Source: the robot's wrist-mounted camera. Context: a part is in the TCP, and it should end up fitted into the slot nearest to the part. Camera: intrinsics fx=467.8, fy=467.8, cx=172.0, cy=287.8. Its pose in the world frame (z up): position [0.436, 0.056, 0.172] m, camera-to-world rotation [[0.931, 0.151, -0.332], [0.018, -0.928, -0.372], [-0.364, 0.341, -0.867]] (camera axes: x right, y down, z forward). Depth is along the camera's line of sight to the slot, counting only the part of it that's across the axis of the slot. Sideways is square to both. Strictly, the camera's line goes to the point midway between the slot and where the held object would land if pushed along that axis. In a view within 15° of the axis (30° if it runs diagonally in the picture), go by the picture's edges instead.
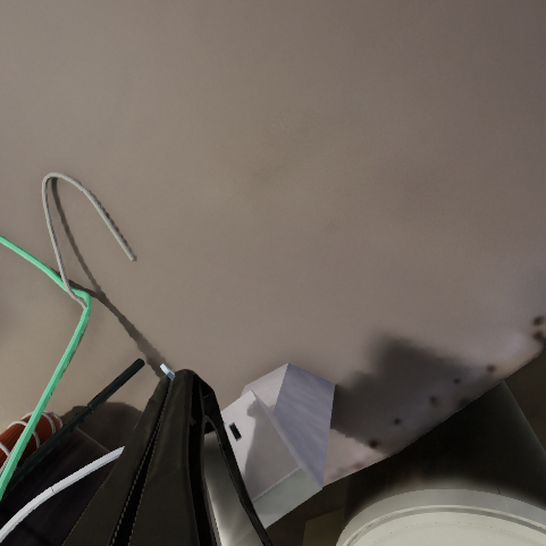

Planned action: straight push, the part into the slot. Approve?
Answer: Not yet. Roll the part 11 deg clockwise, as seen from its back end. Then push it straight in.
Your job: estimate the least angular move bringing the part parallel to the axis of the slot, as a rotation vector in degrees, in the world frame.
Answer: [0, 0, 0]
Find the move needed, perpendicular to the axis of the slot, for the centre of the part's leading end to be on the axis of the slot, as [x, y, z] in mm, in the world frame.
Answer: [-0.1, 0.2, -0.4]
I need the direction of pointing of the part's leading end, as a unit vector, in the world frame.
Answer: [0.40, -0.77, -0.50]
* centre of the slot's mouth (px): (235, 431)
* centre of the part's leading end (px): (221, 420)
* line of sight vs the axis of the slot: 37 deg
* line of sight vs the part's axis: 39 deg
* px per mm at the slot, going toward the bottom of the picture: 3.2
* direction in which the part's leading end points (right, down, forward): [0.54, 0.60, 0.59]
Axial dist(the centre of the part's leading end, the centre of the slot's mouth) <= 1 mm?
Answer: no
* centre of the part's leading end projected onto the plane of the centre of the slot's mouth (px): (235, 433)
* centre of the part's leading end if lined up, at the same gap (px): (221, 419)
